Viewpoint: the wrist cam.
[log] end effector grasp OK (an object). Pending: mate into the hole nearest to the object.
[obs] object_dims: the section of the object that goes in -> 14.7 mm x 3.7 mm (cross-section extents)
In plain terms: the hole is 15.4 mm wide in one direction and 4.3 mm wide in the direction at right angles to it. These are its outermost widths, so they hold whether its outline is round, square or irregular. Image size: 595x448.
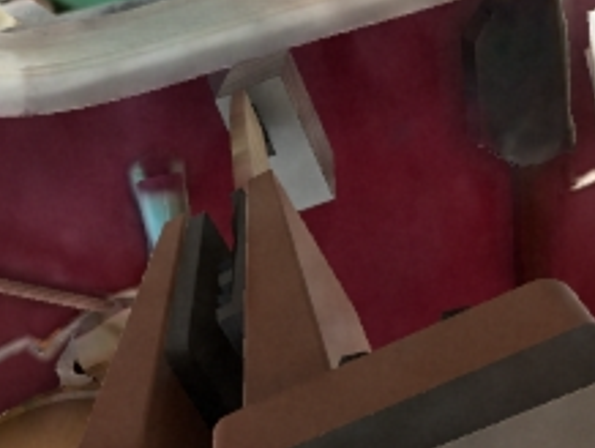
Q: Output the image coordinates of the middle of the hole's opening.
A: (257, 131)
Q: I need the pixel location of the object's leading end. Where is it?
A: (246, 111)
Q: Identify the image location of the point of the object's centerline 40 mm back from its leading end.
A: (251, 163)
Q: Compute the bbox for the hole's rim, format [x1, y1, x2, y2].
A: [239, 103, 276, 159]
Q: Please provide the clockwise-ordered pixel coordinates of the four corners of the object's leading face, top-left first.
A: (231, 92), (244, 87), (262, 129), (249, 134)
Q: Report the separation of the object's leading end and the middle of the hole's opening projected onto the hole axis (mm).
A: 2.0 mm
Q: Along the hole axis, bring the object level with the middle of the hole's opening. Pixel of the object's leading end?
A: (247, 109)
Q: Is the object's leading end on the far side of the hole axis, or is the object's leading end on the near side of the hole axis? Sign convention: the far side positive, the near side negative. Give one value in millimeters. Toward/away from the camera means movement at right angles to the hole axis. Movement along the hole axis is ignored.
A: -5.0
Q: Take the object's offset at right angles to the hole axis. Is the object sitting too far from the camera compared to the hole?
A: No
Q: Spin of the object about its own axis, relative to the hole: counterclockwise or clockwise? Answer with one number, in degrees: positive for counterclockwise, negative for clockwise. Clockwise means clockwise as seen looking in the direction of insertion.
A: -1
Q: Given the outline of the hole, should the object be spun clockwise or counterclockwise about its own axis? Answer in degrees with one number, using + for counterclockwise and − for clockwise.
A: 1
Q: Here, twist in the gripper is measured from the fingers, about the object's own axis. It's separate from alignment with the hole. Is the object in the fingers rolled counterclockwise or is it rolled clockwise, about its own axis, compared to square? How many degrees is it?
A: clockwise, 7°
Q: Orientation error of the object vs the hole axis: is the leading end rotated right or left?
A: left
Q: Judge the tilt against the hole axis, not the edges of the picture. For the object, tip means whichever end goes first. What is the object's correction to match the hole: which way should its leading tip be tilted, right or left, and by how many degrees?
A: Right, 7 degrees
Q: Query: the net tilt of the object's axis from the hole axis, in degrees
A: 7°
